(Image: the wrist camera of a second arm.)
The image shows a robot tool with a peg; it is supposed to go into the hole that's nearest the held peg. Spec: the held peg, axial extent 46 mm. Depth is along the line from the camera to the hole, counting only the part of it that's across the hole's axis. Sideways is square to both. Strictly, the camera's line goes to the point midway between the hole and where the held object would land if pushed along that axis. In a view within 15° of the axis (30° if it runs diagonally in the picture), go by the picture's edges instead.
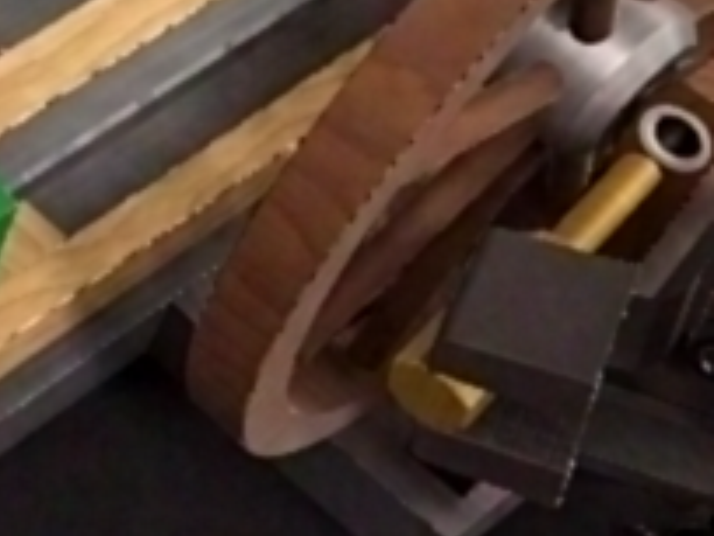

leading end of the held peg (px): (644,165)
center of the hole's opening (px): (675,138)
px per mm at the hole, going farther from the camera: 6.3
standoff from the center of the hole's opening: 7.2 mm
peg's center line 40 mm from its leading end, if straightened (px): (439,322)
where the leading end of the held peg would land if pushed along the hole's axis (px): (678,138)
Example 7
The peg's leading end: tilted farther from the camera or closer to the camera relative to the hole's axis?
closer
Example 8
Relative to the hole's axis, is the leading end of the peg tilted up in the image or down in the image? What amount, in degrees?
up, 7 degrees
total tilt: 9 degrees
